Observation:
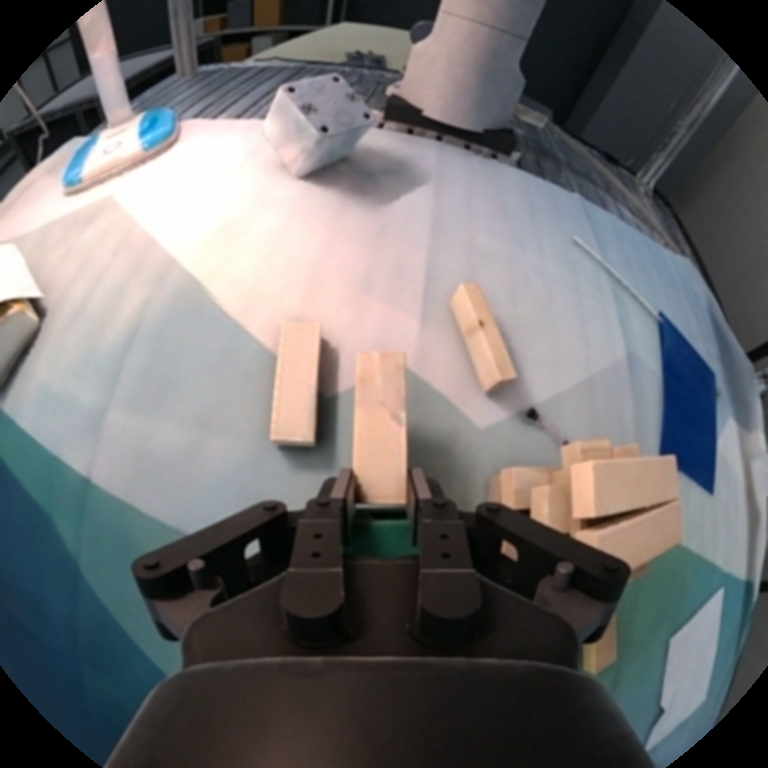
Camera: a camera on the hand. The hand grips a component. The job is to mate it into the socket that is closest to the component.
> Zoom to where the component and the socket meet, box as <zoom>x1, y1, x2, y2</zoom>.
<zoom>270, 300, 520, 550</zoom>
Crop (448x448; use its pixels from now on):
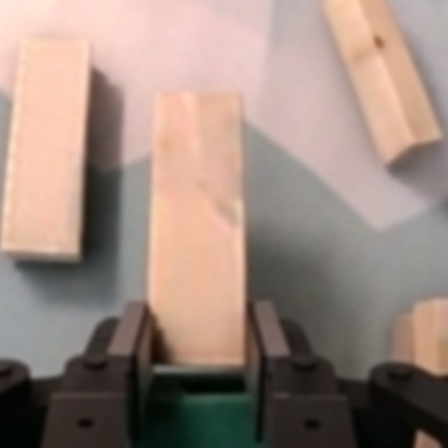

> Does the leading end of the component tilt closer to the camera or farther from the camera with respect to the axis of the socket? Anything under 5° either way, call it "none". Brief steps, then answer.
If it were straight, the component would be seen about 78° from end-on
It's seen about 89° from end-on
Its rear end leans 89 - 78 = 11° farther from the camera, so its leading end points closer to the camera
Final answer: closer

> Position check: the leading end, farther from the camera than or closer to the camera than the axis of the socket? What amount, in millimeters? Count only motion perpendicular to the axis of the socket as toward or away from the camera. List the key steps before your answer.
Leading end at (198, 365), socket at (231, 386)
Gap along the axis ≈ 4.7 mm
Pushed straight in, it lands at (197, 382)
Its miss has a component of 2.8 px farther from the camera
Scale that way ≈ 0.9 px/mm
Offset = 2.8 / 0.9 = 3.1 mm
Final answer: 3.1 mm farther

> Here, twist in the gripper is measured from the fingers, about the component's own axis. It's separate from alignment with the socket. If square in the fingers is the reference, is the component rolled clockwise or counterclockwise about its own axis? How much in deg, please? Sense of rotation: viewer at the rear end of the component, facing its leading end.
5° clockwise

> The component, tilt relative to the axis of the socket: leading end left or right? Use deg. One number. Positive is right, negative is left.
1

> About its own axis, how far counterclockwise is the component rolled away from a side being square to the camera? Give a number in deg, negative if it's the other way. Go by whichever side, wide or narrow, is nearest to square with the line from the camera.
-5

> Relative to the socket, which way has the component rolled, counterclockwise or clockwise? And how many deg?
13° clockwise

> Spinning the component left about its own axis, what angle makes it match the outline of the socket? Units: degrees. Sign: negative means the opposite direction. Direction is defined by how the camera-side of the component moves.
-13
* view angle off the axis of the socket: 76°
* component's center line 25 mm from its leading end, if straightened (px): (200, 271)
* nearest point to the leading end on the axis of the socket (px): (232, 368)
